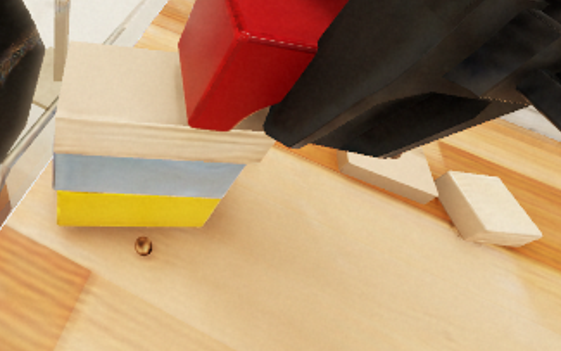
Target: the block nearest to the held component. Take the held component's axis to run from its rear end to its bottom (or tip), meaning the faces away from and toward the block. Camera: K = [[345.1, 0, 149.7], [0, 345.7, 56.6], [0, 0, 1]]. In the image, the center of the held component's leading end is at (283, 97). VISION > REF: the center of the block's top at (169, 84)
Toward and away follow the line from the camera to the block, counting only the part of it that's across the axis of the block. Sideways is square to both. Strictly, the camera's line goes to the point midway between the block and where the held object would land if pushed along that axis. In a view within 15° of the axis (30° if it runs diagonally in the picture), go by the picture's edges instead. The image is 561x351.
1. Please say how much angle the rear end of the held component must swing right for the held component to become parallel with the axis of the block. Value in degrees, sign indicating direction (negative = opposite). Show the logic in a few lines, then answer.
Bottom at (283, 97)
10 mm back along its center line: (302, 73)
If it were straight, that would be at (300, 73)
The difference has a component of 2.2 px right
At about 4.1 px/mm, that's 2.2 / 4.1 = 0.5 mm
Its rear end leans asin(0.5 / 10) = 3° that way, so its bottom points left
Answer: -3
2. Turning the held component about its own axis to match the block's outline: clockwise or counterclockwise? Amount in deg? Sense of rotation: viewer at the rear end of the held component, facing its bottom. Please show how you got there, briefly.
Across its bottom, its midline runs from (179, 82) to (375, 111)
Matched to the block, that would run from (179, 83) to (374, 110)
So it's rolled about 1° clockwise
Answer: 1° counterclockwise
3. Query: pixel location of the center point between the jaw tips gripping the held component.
(290, 84)
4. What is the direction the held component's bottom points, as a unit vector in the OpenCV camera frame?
[-0.25, 0.71, 0.66]
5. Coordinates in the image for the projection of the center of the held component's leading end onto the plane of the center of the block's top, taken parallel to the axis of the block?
(275, 109)
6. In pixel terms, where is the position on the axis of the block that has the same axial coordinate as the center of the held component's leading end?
(173, 72)
